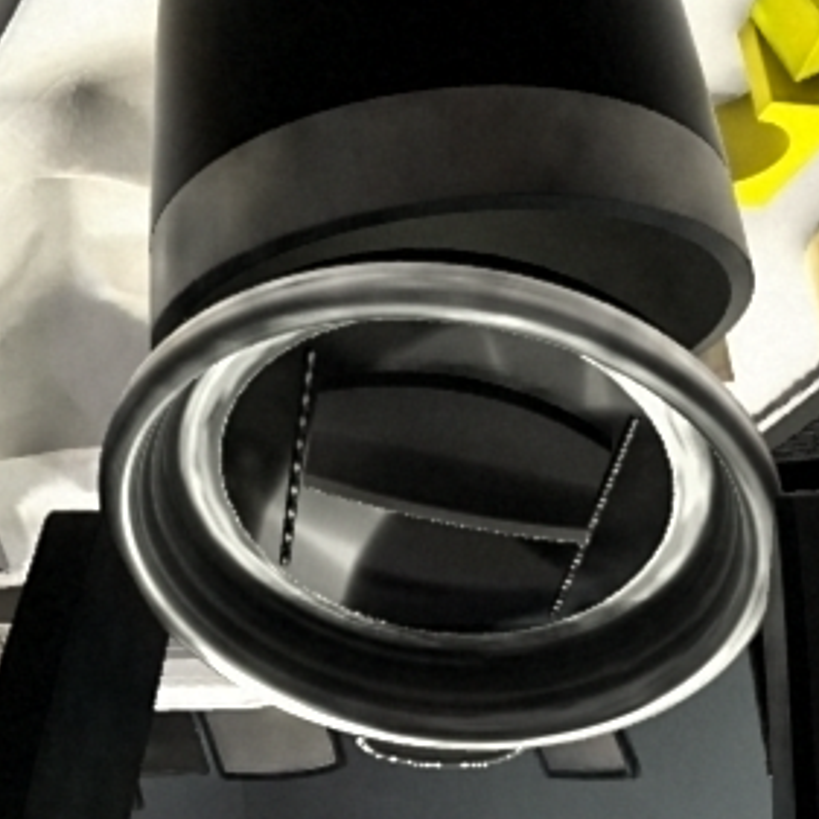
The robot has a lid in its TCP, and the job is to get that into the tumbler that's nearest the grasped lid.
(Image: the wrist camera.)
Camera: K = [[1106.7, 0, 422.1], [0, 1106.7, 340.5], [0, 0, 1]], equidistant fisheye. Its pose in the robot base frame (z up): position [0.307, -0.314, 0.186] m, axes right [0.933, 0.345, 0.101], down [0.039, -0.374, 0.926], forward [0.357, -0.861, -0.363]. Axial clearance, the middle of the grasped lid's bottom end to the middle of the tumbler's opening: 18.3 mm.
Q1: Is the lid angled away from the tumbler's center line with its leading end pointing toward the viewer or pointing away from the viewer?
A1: away

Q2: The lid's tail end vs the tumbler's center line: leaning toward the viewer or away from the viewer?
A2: toward

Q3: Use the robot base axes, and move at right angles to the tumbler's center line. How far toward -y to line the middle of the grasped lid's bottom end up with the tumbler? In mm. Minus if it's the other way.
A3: 3.0

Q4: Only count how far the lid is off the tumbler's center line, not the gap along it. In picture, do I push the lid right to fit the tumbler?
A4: Yes

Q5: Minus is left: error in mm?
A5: -3.0 mm

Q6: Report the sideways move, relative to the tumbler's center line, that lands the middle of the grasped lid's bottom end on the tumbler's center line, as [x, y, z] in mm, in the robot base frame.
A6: [4.6, -3.0, 0.0]

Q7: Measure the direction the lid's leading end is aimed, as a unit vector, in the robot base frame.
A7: [0.37, -0.39, -0.85]

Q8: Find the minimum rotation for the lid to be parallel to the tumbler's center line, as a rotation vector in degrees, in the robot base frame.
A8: [23, 22, 0]

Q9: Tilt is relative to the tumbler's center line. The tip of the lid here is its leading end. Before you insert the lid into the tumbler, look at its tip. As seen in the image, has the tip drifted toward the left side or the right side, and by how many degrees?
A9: The right side, 10 degrees

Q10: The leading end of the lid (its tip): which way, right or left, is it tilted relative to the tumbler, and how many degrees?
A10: Right, 10°

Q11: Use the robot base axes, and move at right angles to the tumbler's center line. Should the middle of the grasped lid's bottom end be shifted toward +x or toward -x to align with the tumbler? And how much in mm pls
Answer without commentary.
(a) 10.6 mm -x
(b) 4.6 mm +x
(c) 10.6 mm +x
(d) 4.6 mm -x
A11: b

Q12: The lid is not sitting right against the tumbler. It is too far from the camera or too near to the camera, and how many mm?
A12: Too near to the camera, by 4.6 mm.

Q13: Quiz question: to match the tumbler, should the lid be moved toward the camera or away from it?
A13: Away from it

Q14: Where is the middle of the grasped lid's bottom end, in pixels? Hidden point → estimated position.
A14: (445, 488)

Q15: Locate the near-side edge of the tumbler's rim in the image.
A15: (444, 213)

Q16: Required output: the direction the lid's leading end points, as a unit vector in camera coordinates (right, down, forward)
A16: [0.12, -0.62, 0.77]

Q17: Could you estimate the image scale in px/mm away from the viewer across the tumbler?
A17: 3.1

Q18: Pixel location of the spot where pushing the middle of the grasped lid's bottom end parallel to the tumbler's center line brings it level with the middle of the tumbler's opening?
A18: (428, 331)
